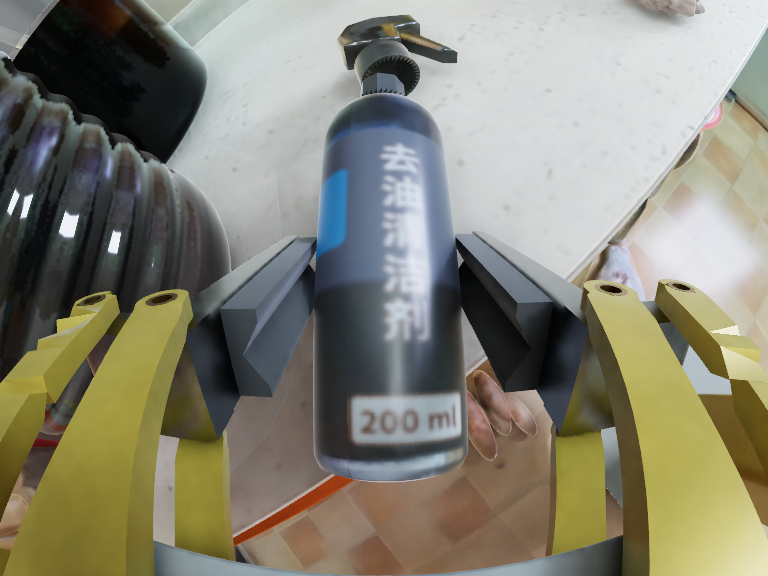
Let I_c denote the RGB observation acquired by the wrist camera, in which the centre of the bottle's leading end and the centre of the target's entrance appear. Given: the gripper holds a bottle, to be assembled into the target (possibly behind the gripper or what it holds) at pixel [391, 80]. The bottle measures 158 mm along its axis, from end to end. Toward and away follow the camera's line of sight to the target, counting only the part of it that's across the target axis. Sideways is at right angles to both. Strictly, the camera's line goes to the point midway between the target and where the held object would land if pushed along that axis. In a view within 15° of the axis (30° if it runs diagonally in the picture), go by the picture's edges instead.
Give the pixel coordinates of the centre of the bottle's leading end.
(382, 88)
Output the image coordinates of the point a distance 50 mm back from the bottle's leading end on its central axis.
(384, 171)
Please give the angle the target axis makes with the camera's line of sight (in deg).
39 deg
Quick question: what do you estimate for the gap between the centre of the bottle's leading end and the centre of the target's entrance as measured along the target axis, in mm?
5.0 mm
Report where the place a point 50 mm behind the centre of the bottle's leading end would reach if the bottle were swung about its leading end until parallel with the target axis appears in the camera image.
(416, 162)
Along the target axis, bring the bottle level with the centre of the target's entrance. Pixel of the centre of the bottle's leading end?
(379, 82)
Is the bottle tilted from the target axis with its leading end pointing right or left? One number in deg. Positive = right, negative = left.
15
